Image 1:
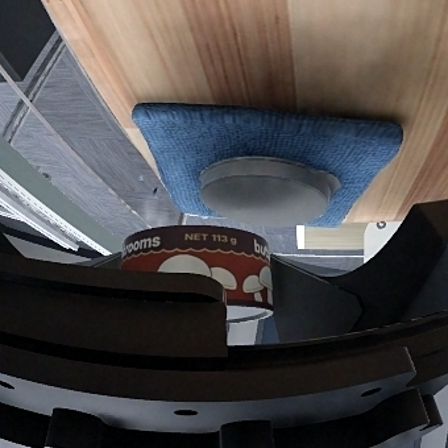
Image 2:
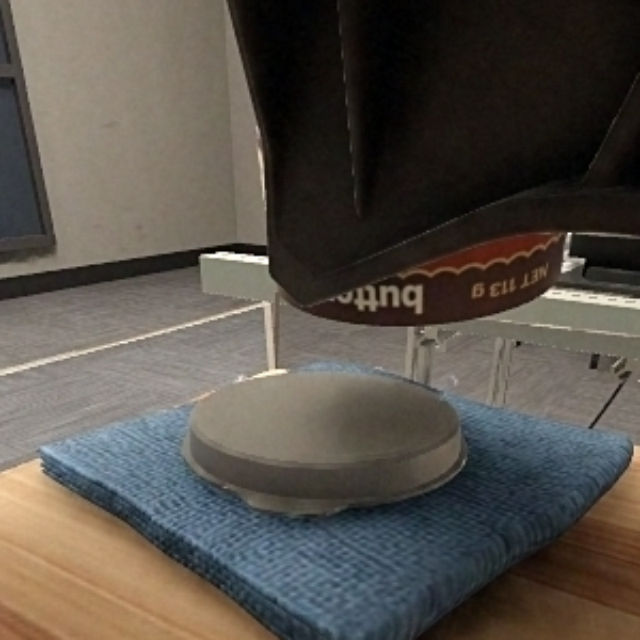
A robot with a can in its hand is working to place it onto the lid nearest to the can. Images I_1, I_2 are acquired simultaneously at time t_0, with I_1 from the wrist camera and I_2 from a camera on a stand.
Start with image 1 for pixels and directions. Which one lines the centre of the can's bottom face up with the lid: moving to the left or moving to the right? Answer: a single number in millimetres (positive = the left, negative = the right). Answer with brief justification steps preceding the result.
Leading end at [195, 251], lid at [263, 205]
Gap along the axis ≈ 27.8 mm
Pushed straight on, it lands at [207, 197]
Its miss has a component of 57.2 px to the left
Scale that way ≈ 2.09 px/mm
Offset = 57.2 / 2.09 = 27.4 mm
=> -27.4
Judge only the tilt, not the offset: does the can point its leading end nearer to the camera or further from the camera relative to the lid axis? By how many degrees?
further, 4°
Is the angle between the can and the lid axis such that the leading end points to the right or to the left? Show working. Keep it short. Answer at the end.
Leading end at [195, 251]
10 mm back along its center line: [195, 272]
If it were straight, that would be at [191, 272]
The difference has a component of 4.2 px to the right
At about 2.28 px/mm, that's 4.2 / 2.28 = 1.8 mm
Its tail end leans asin(1.8 / 10) = 10° that way, so its leading end points to the left
=> left
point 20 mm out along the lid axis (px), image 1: [258, 245]
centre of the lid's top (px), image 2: [325, 409]
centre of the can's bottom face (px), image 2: [414, 267]
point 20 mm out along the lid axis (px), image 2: [325, 319]
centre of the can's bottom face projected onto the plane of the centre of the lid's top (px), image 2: [405, 385]
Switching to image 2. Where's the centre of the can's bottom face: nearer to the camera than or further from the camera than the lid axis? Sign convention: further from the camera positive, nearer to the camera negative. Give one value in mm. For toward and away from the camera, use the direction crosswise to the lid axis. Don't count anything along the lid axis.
19.6
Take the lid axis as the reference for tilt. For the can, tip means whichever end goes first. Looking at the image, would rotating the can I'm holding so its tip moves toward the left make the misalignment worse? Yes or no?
No
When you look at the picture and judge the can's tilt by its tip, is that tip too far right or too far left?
The tip is too far right.
